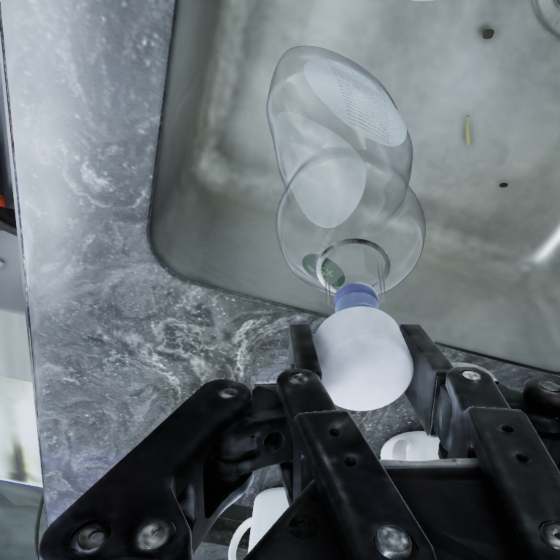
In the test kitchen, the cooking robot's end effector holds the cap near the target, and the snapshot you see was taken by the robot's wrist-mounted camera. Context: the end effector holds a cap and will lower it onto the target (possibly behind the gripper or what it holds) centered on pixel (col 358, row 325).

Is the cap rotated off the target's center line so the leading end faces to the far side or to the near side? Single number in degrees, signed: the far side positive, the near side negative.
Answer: +13
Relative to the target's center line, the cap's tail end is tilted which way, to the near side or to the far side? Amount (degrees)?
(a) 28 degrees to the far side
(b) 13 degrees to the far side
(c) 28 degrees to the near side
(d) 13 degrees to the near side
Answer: d
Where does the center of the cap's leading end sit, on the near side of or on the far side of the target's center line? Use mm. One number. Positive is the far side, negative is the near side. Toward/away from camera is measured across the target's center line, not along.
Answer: -4
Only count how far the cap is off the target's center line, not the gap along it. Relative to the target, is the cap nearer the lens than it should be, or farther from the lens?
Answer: Nearer
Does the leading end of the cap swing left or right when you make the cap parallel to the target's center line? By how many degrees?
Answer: 7 degrees right
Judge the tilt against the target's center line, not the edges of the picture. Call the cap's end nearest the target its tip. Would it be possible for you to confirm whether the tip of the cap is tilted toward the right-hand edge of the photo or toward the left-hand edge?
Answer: It is tilted toward the left-hand edge.
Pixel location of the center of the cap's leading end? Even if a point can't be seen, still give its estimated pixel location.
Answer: [356, 344]
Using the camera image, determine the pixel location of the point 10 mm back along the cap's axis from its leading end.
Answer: [362, 361]
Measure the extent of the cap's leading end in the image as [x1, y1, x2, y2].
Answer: [312, 306, 401, 379]
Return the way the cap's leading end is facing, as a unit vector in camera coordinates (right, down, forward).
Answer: [-0.03, -0.46, 0.89]
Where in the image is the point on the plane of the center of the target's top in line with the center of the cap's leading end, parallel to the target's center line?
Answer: [354, 318]
